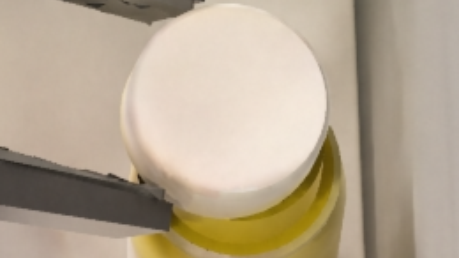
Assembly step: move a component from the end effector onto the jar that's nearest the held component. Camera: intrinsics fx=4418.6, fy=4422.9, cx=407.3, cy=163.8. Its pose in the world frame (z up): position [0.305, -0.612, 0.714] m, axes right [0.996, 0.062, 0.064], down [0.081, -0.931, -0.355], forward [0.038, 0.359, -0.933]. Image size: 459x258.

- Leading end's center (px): (220,121)
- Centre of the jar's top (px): (241,142)
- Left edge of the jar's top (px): (157,136)
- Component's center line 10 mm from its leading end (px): (228,105)
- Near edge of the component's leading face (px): (211,220)
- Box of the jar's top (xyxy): [158, 65, 324, 220]
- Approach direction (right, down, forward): [-0.06, 0.36, 0.93]
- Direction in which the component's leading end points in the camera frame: [-0.16, 0.23, 0.96]
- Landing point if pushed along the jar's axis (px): (219,133)
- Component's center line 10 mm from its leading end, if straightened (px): (222,97)
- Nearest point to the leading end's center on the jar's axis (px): (242,130)
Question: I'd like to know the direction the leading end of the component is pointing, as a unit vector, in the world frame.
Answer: [-0.10, 0.12, -0.99]
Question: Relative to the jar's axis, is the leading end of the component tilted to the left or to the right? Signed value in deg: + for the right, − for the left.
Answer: -6
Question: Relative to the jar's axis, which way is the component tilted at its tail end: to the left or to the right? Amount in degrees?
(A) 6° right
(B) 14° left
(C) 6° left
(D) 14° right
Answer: A
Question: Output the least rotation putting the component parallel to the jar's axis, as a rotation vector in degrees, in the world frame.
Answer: [-7, -6, 0]
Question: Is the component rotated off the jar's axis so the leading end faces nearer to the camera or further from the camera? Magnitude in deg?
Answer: Further, 7°
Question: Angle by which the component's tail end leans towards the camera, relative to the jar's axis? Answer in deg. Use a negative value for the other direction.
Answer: 7
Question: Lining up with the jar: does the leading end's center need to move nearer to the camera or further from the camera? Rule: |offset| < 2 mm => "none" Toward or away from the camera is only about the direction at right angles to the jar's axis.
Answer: none
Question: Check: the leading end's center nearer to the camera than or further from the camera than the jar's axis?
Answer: Further
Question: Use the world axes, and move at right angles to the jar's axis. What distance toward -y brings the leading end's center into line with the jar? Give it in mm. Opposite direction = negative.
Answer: 1.2
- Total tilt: 9°
